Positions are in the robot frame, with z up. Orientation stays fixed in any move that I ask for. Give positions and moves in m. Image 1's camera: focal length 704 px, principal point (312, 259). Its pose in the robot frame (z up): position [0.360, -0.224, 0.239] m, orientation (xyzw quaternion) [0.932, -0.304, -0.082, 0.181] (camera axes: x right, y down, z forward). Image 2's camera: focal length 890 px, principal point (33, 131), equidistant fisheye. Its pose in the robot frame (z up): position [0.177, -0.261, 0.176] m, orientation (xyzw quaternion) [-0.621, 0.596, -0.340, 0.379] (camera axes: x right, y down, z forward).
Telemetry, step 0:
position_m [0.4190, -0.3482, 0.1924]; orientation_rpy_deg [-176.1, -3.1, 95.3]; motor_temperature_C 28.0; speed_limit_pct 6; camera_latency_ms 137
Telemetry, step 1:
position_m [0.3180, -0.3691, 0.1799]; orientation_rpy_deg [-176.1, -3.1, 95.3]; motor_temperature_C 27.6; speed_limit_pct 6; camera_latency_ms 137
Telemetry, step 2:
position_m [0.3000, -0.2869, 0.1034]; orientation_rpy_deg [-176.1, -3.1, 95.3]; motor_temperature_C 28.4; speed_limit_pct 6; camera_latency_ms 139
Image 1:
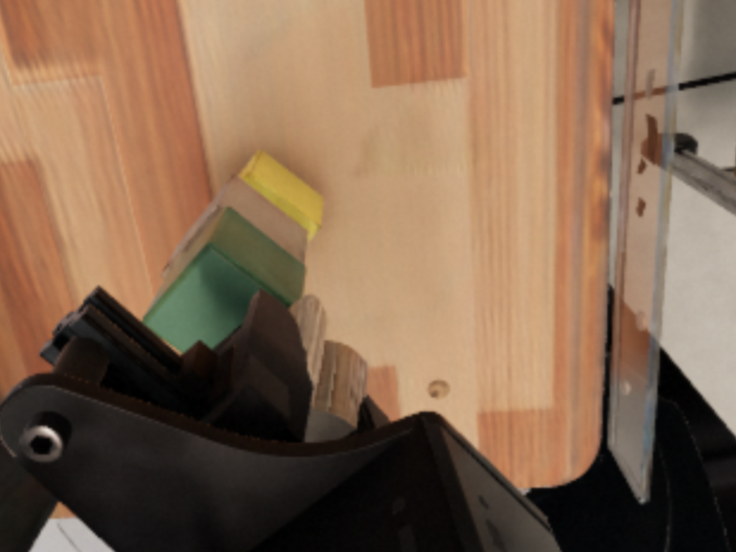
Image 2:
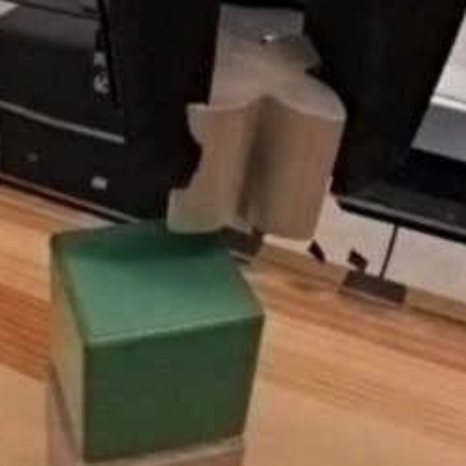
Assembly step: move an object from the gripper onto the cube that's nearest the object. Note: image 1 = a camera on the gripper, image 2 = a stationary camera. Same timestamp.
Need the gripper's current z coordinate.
0.1034 m
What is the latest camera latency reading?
139 ms
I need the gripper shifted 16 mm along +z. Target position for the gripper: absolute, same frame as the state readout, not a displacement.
[0.3000, -0.2869, 0.1194]
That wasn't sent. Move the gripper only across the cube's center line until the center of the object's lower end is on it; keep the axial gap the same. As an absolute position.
[0.2867, -0.2719, 0.1034]
